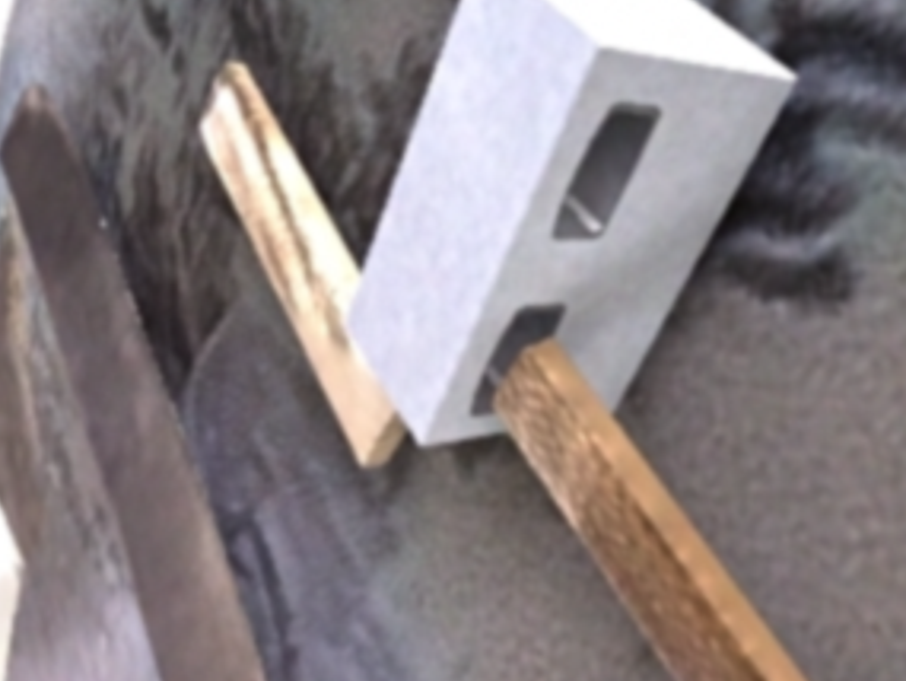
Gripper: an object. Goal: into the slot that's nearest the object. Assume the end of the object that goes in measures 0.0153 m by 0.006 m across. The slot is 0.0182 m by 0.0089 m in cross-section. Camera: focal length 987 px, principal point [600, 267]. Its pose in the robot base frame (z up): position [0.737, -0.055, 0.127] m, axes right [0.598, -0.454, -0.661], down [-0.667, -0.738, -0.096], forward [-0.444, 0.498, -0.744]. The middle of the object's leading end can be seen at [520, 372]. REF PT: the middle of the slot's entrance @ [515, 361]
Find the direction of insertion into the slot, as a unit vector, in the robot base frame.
[-0.18, 0.98, 0.00]
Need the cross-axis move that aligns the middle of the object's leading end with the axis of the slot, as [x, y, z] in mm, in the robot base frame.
[0.3, 0.1, -0.1]
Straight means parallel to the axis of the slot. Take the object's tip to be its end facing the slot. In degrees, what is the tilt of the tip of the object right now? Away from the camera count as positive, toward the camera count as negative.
-14°
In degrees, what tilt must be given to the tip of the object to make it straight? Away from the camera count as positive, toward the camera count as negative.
+14°
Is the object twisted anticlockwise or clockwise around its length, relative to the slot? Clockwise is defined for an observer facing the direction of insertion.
anticlockwise
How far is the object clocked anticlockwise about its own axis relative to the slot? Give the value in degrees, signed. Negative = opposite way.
10
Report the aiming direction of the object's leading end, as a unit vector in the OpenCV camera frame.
[-0.57, -0.73, 0.37]
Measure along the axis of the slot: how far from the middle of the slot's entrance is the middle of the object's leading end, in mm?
2 mm
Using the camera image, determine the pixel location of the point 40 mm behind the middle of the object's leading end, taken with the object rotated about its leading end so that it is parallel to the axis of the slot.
[692, 596]
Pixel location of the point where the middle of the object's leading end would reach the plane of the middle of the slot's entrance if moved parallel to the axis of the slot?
[513, 362]
